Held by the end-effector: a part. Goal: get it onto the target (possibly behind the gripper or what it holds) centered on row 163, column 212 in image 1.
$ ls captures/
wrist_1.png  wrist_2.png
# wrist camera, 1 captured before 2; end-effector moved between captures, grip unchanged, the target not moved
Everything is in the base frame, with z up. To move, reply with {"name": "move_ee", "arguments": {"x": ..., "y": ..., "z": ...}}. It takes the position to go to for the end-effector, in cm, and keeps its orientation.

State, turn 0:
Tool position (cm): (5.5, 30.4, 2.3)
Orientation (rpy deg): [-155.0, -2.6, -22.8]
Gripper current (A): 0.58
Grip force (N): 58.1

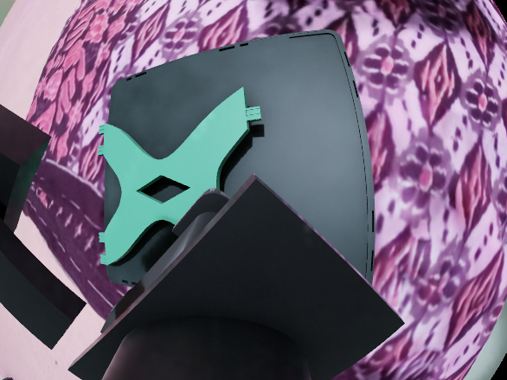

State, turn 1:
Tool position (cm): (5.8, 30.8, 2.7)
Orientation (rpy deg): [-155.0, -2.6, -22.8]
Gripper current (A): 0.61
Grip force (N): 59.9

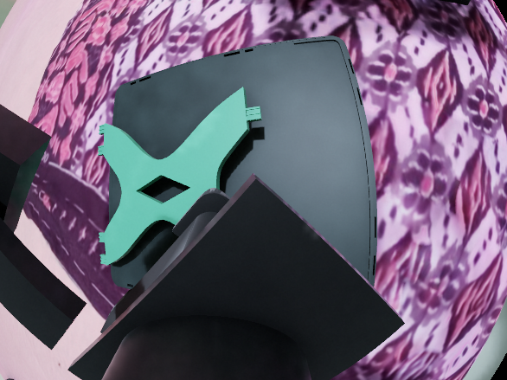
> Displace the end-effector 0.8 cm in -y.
{"name": "move_ee", "arguments": {"x": 5.8, "y": 30.0, "z": 2.7}}
